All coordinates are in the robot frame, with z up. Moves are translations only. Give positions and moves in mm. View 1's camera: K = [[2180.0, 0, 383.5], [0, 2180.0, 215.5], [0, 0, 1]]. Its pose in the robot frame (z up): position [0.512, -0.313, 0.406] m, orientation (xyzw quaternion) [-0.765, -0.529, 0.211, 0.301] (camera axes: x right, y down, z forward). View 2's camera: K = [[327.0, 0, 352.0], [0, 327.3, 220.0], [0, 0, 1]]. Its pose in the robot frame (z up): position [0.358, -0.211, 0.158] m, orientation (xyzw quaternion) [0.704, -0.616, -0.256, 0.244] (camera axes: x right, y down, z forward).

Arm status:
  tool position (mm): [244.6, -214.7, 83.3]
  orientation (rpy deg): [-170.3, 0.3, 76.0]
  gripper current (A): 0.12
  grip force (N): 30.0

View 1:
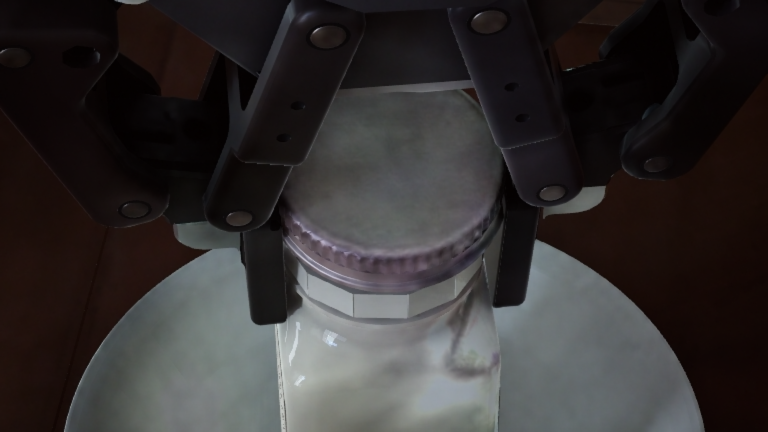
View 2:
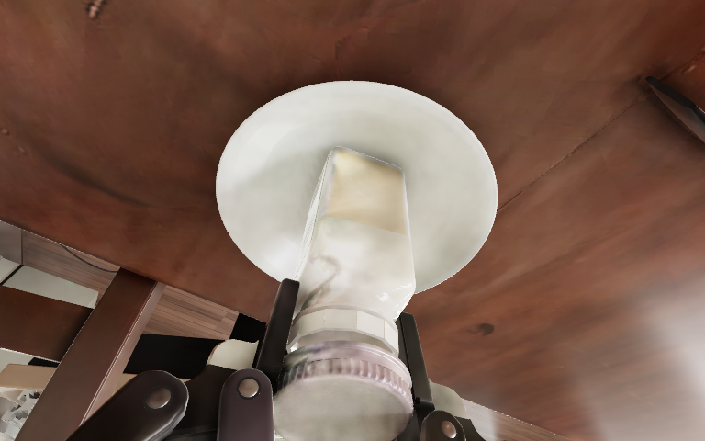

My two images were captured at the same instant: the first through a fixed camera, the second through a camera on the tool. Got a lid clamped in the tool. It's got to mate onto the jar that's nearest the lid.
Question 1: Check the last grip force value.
30.0 N

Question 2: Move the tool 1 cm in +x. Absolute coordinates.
[254.6, -214.7, 83.3]

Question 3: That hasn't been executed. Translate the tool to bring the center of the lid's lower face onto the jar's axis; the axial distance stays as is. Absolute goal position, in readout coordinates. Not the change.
[242.3, -214.8, 83.3]
